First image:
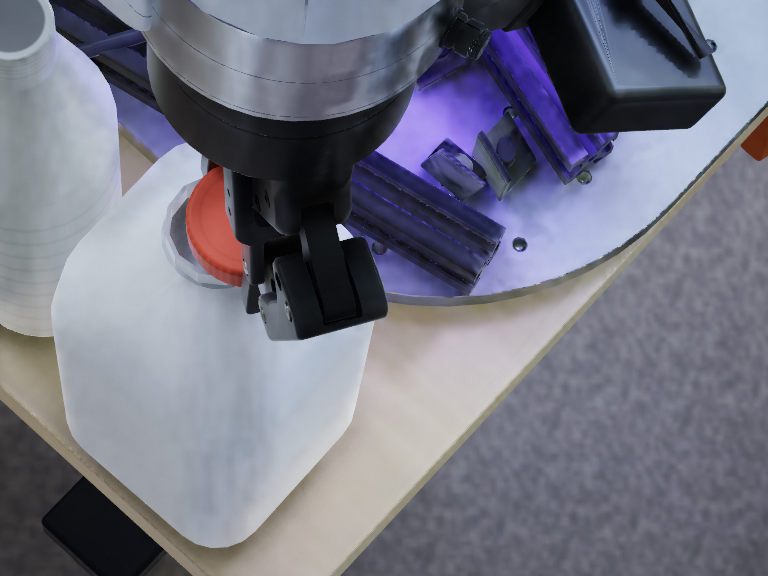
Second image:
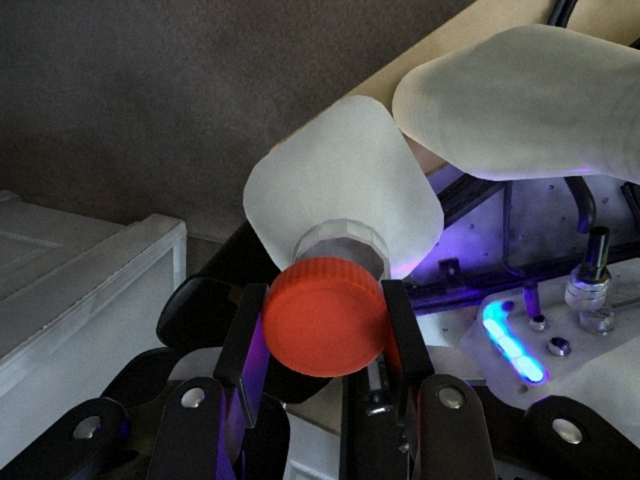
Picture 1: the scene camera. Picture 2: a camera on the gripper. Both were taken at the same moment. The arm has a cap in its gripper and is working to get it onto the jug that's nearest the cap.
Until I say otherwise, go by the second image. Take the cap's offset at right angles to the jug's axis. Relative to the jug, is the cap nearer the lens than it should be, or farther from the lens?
Farther
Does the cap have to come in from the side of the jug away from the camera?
Yes
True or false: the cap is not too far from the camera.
False
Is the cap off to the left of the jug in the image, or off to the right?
It's off to the left.
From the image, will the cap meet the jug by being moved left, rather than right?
No
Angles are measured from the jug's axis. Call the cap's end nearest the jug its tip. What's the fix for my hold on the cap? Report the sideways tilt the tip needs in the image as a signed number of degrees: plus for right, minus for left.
3°
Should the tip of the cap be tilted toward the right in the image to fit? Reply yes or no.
yes
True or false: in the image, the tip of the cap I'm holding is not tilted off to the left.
False
